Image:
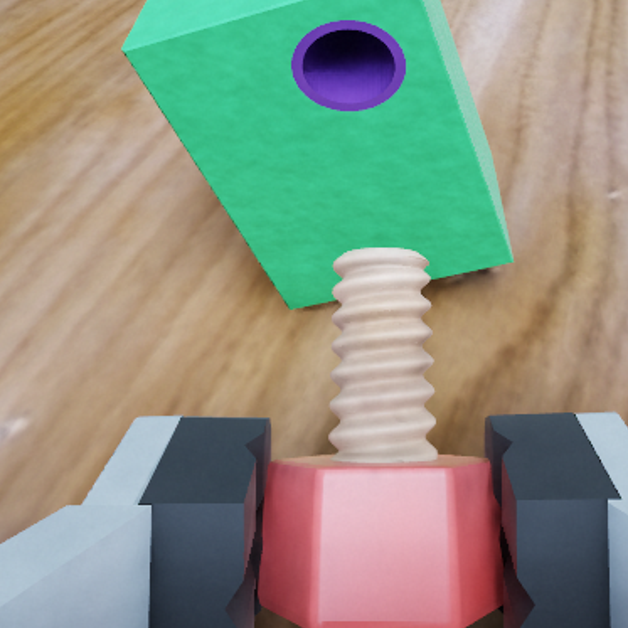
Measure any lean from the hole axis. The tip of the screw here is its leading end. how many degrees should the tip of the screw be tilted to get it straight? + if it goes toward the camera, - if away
-27.2°

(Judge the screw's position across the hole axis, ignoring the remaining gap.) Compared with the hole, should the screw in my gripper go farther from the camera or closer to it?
It should go closer to the camera.

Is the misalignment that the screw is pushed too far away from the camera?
Yes

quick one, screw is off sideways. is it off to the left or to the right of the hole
to the right

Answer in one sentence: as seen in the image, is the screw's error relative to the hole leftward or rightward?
Its error is rightward.
